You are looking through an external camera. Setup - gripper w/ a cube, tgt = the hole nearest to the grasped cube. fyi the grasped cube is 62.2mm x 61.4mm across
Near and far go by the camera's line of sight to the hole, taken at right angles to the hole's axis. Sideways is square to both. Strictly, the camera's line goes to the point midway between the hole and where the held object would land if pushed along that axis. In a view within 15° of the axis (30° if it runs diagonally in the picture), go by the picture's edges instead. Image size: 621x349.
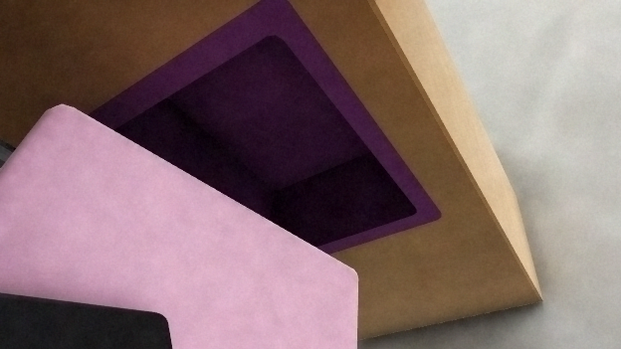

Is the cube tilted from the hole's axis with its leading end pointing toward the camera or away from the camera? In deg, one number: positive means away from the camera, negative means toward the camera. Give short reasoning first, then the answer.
Leading end at (161, 259)
10 mm back along its center line: (146, 302)
If it were straight, that would be at (145, 301)
The difference has a component of 0.2 px away from the camera
At about 1.99 px/mm, that's 0.2 / 1.99 = 0.1 mm
Its rear end leans asin(0.1 / 10) = 1° that way, so its leading end points toward the camera
Answer: -1

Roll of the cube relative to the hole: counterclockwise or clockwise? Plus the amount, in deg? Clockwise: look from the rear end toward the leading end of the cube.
9° counterclockwise

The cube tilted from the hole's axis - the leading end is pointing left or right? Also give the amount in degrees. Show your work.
Leading end at (161, 259)
10 mm back along its center line: (146, 302)
If it were straight, that would be at (145, 301)
The difference has a component of 1.6 px right
At about 5.51 px/mm, that's 1.6 / 5.51 = 0.3 mm
Its rear end leans asin(0.3 / 10) = 2° that way, so its leading end points left
Answer: 2° left

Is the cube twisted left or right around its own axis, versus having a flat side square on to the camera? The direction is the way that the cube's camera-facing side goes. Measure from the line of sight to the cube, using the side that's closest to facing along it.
Right

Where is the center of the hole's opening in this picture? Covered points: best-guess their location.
(264, 184)

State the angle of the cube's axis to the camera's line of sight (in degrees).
63

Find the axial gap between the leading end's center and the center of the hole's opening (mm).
28.2

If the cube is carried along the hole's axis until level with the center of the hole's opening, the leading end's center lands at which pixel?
(198, 166)
